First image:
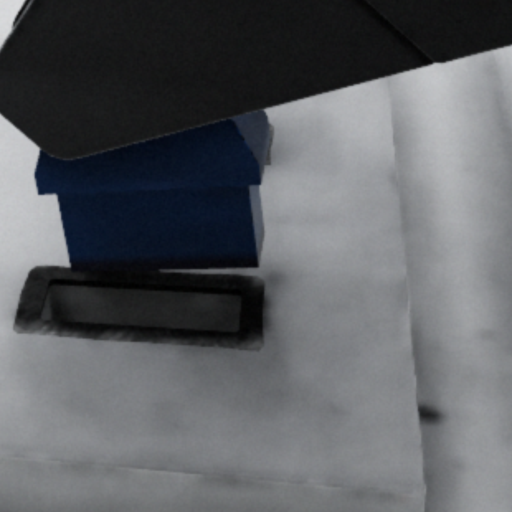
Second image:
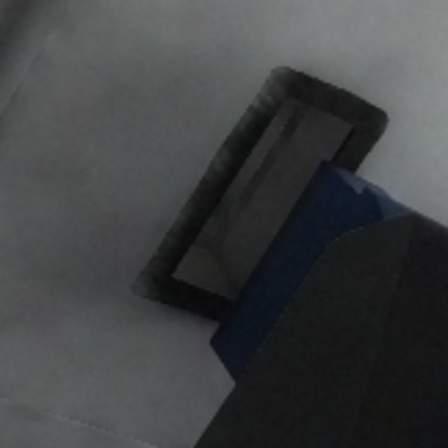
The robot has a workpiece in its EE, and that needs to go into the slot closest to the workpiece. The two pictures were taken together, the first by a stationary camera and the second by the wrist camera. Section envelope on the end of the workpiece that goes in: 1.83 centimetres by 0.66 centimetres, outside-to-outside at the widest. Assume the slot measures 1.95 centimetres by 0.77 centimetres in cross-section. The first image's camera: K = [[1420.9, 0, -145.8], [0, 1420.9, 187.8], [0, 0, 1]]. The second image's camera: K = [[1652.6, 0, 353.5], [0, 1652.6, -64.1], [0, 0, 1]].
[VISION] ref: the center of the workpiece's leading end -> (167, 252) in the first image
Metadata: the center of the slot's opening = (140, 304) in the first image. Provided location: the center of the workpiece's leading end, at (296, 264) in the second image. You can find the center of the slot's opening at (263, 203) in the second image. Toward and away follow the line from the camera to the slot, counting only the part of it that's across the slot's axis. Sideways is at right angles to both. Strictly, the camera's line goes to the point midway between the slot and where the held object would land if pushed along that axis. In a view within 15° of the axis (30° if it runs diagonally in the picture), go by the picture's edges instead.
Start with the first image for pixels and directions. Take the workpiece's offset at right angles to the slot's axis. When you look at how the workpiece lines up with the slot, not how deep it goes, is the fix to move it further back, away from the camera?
No

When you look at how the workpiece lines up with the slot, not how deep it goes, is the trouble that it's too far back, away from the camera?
Yes

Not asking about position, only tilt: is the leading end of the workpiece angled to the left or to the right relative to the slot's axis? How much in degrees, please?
Right, 7°

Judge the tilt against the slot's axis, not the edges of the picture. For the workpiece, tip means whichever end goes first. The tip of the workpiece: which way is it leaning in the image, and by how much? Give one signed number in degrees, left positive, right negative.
-7°

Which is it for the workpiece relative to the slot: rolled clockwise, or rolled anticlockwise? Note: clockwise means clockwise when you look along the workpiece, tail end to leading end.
Clockwise

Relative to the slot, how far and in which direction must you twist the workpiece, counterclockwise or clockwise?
Twist it 3° counterclockwise.
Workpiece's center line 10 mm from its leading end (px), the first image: (153, 164)
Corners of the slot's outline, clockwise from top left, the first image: (49, 278), (243, 288), (239, 332), (37, 319)
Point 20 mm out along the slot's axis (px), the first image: (136, 125)
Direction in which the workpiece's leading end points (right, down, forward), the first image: [0.23, 0.87, 0.44]
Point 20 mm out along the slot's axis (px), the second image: (338, 341)
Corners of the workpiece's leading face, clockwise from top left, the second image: (323, 158), (382, 188), (269, 368), (208, 343)
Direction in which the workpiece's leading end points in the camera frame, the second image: [-0.39, -0.27, 0.88]
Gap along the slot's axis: 4.1 mm
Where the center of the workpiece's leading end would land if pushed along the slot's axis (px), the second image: (282, 239)
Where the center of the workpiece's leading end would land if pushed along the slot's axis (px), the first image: (167, 286)
